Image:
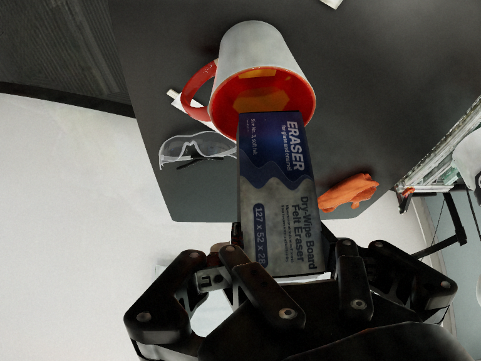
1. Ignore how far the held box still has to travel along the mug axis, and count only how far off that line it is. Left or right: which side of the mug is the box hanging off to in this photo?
right
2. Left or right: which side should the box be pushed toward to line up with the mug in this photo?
left
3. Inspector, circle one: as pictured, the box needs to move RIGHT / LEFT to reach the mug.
Left
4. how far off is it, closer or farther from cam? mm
farther, 11.8 mm
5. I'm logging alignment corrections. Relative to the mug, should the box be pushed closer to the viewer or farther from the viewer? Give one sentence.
It should be pushed closer to the viewer.
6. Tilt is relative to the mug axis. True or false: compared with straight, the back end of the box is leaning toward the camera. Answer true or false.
false
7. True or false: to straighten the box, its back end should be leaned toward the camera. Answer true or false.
true
